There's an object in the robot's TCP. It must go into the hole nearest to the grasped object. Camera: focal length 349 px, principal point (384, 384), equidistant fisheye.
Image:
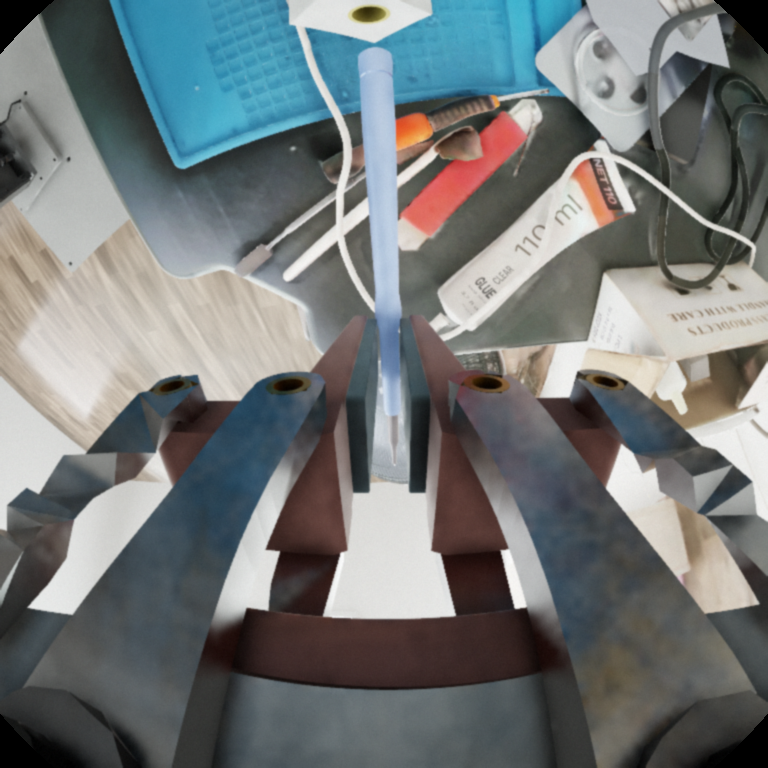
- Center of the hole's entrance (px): (369, 14)
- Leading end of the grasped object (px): (374, 53)
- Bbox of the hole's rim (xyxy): [351, 6, 386, 22]
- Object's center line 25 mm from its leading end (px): (378, 113)
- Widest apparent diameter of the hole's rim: 34 px
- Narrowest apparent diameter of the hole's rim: 16 px
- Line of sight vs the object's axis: 55°
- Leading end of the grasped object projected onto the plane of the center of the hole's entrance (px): (371, 10)
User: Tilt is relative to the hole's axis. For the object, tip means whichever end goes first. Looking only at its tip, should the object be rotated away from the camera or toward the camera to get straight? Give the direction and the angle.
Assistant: Toward the camera, 8°
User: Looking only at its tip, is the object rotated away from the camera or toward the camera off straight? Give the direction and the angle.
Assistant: Away from the camera, 8°
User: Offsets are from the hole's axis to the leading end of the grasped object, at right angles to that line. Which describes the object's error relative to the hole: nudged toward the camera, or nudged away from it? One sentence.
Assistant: It's nudged toward the camera.
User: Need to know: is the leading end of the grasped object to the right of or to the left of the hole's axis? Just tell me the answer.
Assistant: Right
